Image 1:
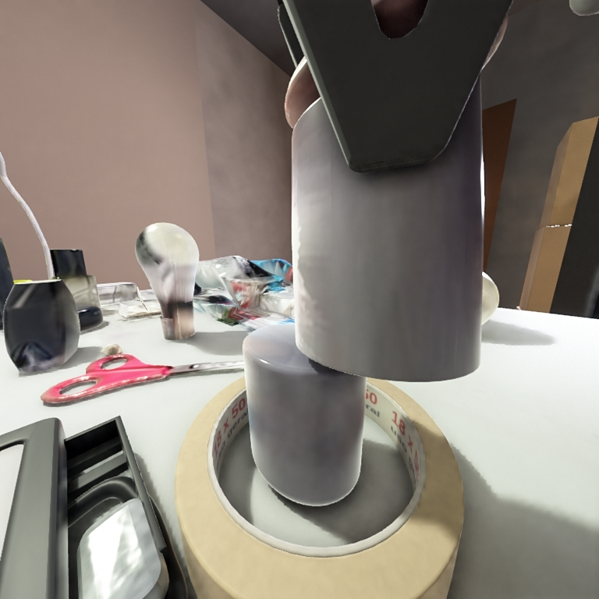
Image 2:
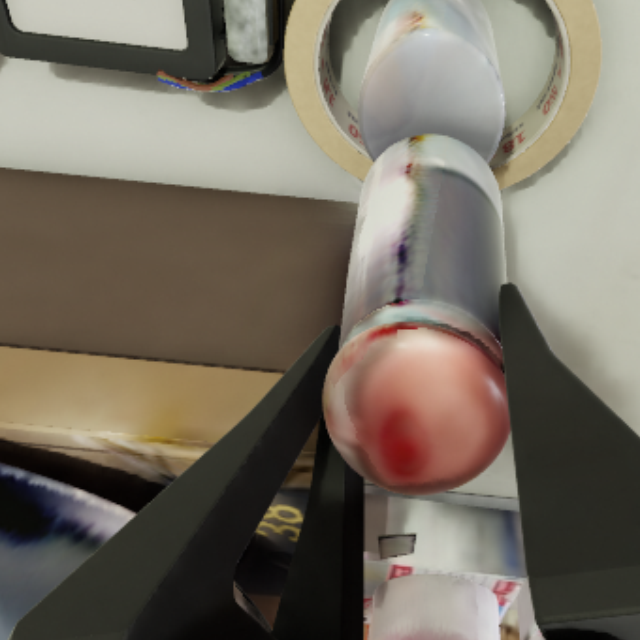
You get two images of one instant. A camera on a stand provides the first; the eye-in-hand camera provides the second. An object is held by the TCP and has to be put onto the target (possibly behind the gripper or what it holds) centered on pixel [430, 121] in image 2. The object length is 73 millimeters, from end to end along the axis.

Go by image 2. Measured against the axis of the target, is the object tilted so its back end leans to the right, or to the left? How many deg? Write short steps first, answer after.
Leading end at (430, 212)
50 mm back along its center line: (424, 348)
If it were straight, that would be at (425, 358)
The difference has a component of 1.2 px to the left
At about 4.72 px/mm, that's 1.2 / 4.72 = 0.3 mm
Its back end leans asin(0.3 / 50) = 0° that way
Answer: 0°
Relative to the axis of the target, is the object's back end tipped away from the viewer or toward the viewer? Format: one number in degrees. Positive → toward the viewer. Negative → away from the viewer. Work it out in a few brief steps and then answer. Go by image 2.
Leading end at (430, 212)
50 mm back along its center line: (424, 348)
If it were straight, that would be at (425, 358)
The difference has a component of 10.0 px toward the viewer
At about 3.0 px/mm, that's 10.0 / 3.0 = 3.3 mm
Its back end leans asin(3.3 / 50) = 4° that way, so its leading end points away from the viewer
Answer: 4
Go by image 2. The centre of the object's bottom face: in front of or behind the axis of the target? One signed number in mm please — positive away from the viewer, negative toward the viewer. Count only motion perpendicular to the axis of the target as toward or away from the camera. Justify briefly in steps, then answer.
Image 2: leading end at (430, 212), target at (430, 121)
Image 1: leading end at (372, 343), target at (301, 341)
Let g be the gap along the axis, d the offset away from image 2's camera, and s the offset to the right in image 2
s ≈ 0.8 mm
In image 2 it looks 25.5 mm out along the axis: 0.5 g + 0.86 d = 25.5
In image 1 it looks -0.7 mm out along the axis: 0.92 g - 0.24 d + 0.32 s = -0.7
Solving: g = 5.8 mm, d = 26.3 mm
Answer: 26.3
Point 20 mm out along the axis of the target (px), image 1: (301, 288)
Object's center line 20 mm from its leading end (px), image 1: (372, 276)
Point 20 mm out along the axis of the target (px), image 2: (428, 163)
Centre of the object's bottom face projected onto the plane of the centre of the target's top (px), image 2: (430, 199)
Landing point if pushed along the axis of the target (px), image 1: (371, 360)
